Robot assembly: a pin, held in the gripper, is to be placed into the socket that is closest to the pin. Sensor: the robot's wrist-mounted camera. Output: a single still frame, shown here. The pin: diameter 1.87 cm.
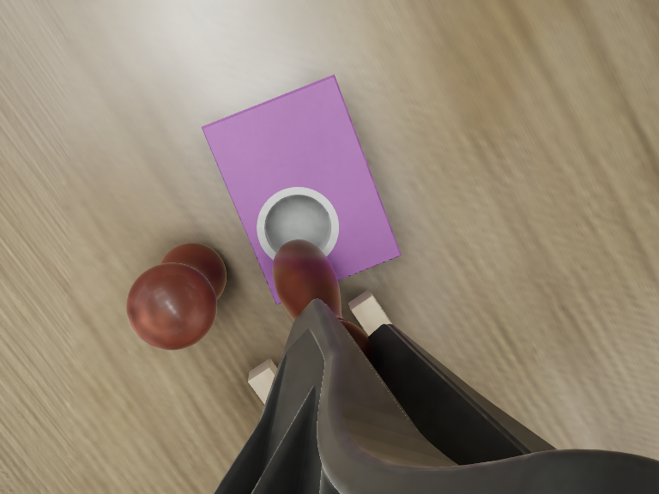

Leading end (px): (297, 261)
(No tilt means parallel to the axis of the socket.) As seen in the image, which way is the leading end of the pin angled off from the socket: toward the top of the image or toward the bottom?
top
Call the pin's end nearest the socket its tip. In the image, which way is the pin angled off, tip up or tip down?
Tip up
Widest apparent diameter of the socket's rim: 67 px
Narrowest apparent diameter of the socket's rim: 66 px
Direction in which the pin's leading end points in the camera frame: [-0.19, -0.33, 0.92]
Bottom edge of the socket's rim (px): (298, 260)
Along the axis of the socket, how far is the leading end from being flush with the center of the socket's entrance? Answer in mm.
Hard to tell from nearly end-on: probably 0 to 15 mm. A look from the side would settle it.
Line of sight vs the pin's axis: 22 deg
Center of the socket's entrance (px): (298, 228)
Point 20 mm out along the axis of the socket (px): (299, 237)
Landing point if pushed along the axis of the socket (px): (297, 259)
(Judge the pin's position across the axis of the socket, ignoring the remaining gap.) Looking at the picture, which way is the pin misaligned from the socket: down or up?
Down
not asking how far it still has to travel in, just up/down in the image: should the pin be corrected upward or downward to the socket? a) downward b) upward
b
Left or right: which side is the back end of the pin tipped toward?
Right
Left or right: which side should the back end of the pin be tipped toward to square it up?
Left
